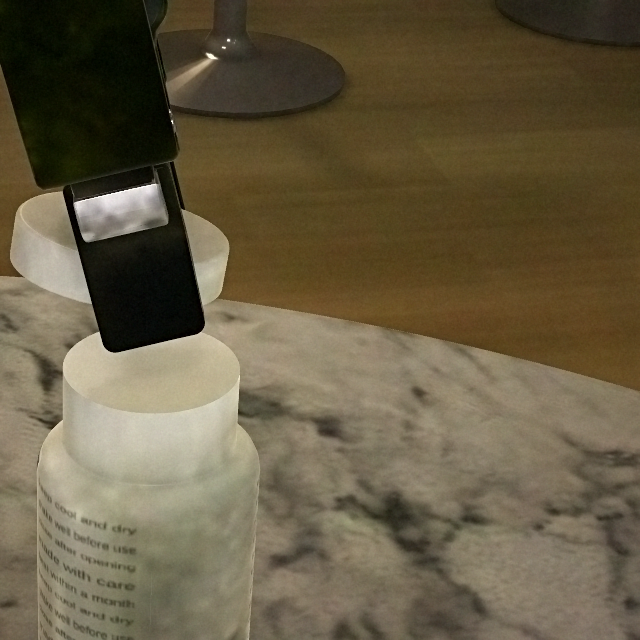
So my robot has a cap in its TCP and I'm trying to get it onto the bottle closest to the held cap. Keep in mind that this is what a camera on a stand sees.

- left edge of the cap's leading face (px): (9, 254)
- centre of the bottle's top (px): (151, 366)
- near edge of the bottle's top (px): (151, 412)

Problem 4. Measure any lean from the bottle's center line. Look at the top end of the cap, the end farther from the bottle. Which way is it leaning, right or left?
Right

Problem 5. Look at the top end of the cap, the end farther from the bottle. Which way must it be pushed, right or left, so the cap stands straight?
Left
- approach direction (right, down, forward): [-0.07, 0.88, 0.47]

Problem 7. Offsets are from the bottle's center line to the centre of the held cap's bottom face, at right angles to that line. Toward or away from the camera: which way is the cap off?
Toward the camera
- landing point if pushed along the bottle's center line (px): (115, 379)

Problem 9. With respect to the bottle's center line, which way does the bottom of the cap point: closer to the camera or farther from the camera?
closer
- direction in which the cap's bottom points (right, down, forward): [-0.19, 0.92, 0.35]
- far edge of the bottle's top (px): (151, 323)
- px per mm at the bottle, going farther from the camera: 2.2
